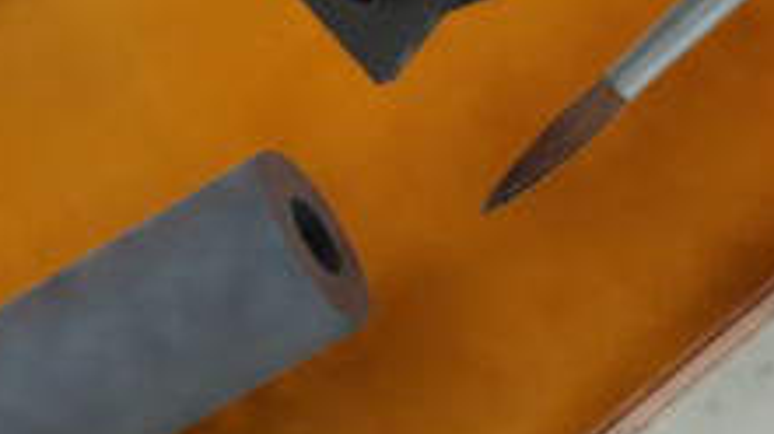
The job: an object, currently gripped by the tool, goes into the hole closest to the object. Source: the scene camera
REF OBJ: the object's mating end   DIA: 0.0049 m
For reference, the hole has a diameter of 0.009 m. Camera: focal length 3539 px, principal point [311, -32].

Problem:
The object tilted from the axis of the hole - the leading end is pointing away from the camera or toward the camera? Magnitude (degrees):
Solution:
toward, 3°

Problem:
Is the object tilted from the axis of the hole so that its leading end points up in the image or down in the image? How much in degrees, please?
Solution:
down, 13°

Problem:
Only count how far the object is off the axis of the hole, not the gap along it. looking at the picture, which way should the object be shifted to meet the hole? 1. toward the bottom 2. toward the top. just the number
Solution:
2

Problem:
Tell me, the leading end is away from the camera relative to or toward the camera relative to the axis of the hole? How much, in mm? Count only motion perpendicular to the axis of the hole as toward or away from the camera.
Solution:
away, 0.1 mm

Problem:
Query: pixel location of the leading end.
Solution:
[482, 213]

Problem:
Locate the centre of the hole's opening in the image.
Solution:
[316, 236]

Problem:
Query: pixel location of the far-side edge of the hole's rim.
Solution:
[327, 230]

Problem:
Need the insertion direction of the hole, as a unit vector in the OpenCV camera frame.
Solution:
[-0.83, 0.50, 0.25]

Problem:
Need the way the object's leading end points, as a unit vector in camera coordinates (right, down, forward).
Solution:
[-0.71, 0.68, 0.17]

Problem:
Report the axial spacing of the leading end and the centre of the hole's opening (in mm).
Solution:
16.1 mm

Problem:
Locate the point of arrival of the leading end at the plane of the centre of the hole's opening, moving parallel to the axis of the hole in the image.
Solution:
[347, 290]
